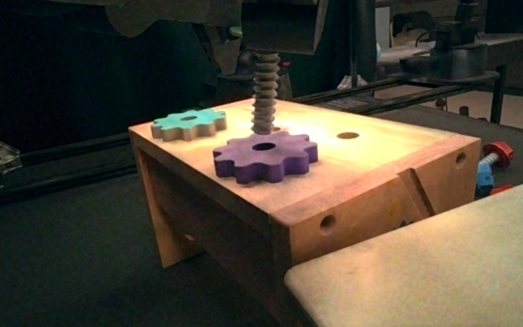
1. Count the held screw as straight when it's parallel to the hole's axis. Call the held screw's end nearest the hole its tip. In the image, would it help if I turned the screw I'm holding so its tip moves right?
Yes
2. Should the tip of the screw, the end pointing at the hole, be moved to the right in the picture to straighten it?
Yes
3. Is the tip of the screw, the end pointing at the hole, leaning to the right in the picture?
No
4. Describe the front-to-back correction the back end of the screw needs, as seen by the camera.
Leaning away from the camera
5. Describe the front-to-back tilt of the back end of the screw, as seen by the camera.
Leaning toward the camera
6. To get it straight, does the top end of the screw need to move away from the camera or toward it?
Away
